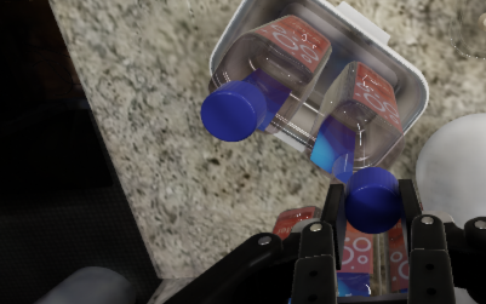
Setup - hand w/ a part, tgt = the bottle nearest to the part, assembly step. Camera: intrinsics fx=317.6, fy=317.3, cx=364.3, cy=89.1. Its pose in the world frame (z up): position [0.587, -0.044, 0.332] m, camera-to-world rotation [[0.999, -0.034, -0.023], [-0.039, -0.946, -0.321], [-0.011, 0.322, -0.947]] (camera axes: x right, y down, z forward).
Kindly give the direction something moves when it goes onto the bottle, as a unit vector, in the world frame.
[0.00, 0.00, -1.00]
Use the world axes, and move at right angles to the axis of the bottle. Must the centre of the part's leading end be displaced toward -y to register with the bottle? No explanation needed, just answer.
yes
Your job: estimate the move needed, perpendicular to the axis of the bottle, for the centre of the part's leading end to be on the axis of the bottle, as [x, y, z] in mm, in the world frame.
[-12.6, -3.0, 0.0]
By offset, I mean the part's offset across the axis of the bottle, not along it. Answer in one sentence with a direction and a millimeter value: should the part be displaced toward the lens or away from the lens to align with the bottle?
It should be displaced 3.9 mm away from the lens.
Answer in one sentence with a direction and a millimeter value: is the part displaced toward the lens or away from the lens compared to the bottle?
It is displaced 3.9 mm toward the lens.
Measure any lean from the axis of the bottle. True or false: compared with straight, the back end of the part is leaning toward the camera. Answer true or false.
true
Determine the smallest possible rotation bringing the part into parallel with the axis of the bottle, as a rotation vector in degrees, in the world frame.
[3, 0, 0]
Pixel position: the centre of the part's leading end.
(372, 191)
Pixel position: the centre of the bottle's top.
(350, 190)
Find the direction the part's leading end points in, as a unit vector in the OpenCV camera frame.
[0.01, -0.27, 0.96]
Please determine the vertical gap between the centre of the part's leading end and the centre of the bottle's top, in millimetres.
5.9 mm
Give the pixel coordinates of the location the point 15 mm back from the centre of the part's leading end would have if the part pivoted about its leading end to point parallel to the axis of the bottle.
(372, 210)
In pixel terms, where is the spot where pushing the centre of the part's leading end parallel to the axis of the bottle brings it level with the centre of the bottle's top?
(372, 185)
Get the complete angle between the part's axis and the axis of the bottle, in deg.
3°
